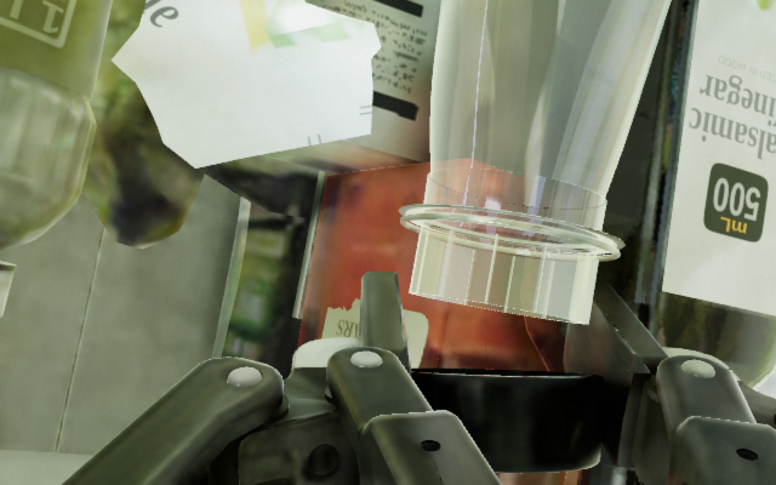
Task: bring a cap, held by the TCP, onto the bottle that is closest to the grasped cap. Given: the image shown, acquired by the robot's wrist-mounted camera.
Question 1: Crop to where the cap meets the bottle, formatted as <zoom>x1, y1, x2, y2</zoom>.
<zoom>340, 75, 750, 485</zoom>
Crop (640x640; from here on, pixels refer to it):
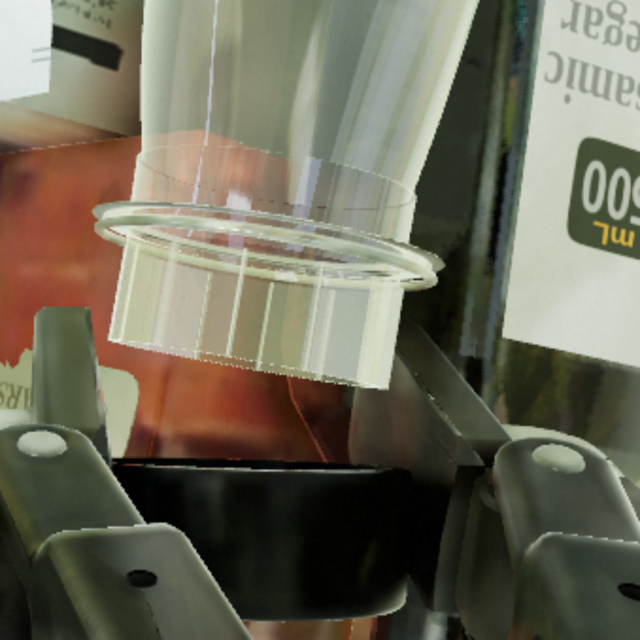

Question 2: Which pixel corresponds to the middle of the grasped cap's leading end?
(240, 462)

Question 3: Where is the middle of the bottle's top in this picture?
(243, 364)

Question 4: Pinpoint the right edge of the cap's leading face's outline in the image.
(410, 468)

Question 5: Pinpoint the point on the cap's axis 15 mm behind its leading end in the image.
(238, 588)

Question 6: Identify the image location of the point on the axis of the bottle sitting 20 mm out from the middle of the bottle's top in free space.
(216, 525)

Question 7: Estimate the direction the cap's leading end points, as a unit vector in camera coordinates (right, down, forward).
[0.03, -0.99, 0.12]

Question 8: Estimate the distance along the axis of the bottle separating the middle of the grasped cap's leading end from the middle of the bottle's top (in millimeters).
12.0 mm

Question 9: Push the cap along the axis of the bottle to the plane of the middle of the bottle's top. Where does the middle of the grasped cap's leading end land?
(256, 366)

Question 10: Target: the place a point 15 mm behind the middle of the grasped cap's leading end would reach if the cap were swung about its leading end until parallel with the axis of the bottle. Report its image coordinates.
(219, 585)
